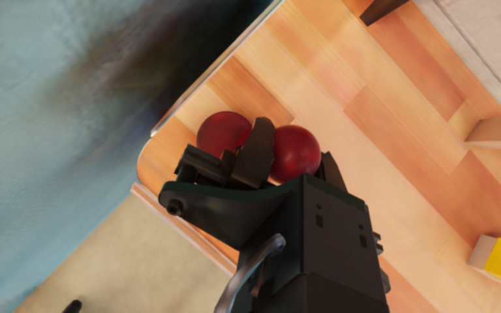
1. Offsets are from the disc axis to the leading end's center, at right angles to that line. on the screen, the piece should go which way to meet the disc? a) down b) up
b

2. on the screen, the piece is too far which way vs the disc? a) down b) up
a

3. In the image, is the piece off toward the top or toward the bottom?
Bottom

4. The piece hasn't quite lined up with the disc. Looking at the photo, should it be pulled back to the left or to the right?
It should be pulled back to the left.

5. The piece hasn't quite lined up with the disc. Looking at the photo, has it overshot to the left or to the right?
It has overshot to the right.

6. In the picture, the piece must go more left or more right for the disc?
More left
